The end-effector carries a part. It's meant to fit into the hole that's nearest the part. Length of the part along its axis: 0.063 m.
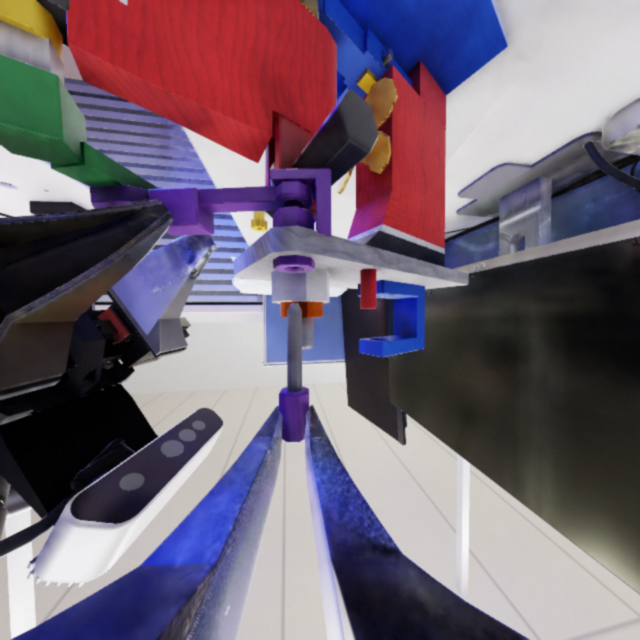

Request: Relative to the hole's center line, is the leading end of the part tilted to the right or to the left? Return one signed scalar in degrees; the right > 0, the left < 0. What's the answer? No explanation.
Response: 1
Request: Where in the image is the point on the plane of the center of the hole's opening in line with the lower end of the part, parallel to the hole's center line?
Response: (294, 270)
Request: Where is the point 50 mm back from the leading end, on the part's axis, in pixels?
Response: (294, 407)
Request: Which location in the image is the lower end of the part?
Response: (294, 303)
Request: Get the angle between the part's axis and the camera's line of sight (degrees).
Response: 86°
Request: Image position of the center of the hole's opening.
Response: (294, 269)
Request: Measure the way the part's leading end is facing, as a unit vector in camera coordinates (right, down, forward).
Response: [0.00, -1.00, 0.00]
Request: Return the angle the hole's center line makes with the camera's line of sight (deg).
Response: 78°
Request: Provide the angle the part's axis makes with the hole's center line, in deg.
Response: 2°
